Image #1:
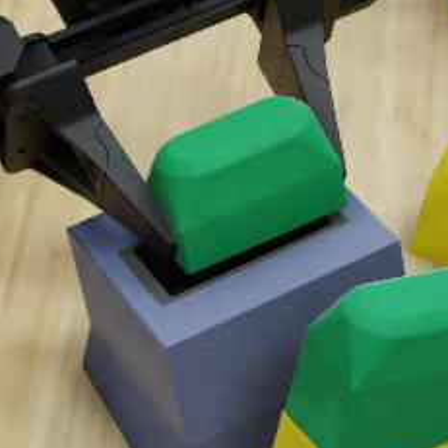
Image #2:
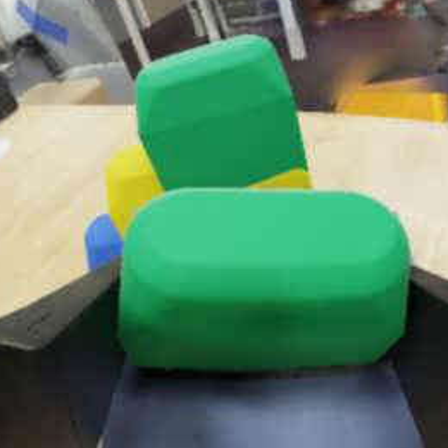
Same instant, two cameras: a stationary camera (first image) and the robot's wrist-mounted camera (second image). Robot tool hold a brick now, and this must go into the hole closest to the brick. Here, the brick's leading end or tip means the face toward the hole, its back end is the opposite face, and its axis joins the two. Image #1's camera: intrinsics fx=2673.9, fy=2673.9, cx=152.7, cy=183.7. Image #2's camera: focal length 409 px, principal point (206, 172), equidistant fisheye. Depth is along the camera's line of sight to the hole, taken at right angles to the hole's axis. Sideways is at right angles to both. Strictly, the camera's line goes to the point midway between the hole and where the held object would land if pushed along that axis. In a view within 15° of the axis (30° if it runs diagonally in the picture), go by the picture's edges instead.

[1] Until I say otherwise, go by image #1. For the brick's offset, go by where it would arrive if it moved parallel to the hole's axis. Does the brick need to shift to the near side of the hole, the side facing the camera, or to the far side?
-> near
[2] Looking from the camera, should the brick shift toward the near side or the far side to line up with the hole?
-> Near side
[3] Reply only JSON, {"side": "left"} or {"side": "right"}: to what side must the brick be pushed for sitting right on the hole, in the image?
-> {"side": "left"}
